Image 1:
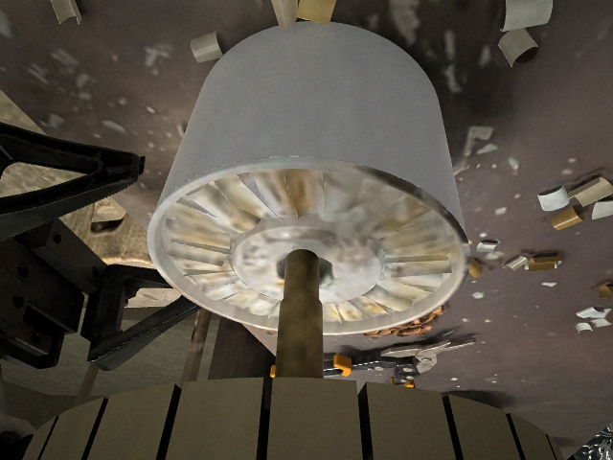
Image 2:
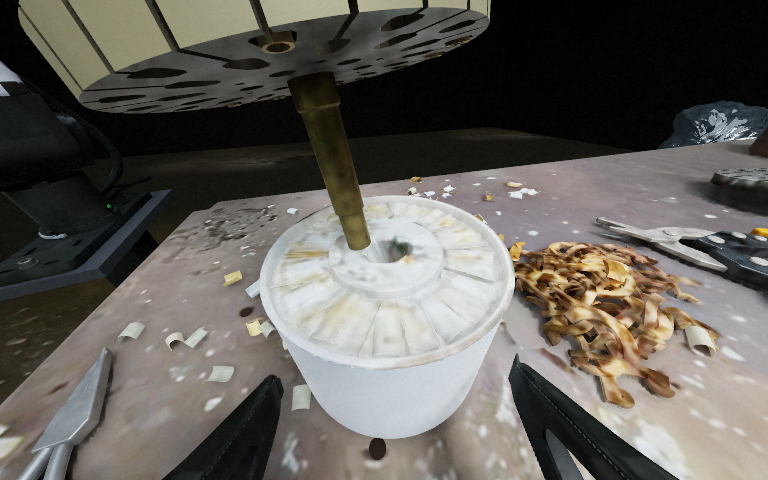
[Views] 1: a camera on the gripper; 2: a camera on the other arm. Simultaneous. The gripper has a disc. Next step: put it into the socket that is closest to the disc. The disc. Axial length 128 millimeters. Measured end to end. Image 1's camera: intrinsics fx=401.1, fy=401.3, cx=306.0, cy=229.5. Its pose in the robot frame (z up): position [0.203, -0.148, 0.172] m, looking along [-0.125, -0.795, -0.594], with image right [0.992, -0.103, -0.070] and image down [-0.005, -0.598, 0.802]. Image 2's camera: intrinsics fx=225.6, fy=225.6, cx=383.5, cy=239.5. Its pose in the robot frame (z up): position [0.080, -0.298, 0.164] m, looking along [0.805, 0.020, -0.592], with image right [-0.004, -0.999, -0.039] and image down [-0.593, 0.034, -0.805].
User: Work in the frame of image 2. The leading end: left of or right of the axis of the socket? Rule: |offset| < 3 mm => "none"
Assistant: left
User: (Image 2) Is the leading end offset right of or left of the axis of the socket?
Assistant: left
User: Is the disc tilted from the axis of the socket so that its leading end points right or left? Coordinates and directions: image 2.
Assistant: right
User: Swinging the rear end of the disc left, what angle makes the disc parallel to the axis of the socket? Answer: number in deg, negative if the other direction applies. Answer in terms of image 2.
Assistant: -8
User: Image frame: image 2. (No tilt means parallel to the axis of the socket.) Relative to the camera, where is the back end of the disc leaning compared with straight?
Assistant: Away from the camera
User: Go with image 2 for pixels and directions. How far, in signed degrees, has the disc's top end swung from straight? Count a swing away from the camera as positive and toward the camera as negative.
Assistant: +5°
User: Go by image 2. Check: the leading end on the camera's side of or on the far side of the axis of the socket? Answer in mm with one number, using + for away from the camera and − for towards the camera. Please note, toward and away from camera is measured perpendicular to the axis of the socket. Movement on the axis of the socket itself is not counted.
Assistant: 1
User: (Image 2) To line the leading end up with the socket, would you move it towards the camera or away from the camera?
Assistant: towards
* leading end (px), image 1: (302, 259)
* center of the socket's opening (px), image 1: (306, 271)
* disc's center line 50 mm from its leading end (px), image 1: (299, 382)
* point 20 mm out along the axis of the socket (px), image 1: (302, 314)
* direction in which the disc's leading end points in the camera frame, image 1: [0.01, -0.70, 0.71]
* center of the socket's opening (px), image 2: (385, 247)
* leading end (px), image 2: (359, 244)
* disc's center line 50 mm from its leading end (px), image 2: (332, 152)
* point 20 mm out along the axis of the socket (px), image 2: (384, 217)
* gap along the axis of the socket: 3 mm
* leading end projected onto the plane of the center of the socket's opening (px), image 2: (360, 248)
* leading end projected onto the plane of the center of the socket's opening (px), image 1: (302, 253)
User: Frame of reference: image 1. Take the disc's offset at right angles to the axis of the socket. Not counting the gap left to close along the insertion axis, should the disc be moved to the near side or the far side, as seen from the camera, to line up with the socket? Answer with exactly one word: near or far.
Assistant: far
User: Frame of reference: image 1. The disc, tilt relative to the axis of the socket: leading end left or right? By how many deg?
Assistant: left, 3°
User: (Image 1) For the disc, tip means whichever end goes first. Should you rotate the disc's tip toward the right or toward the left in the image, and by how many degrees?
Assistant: Toward the right, 3°
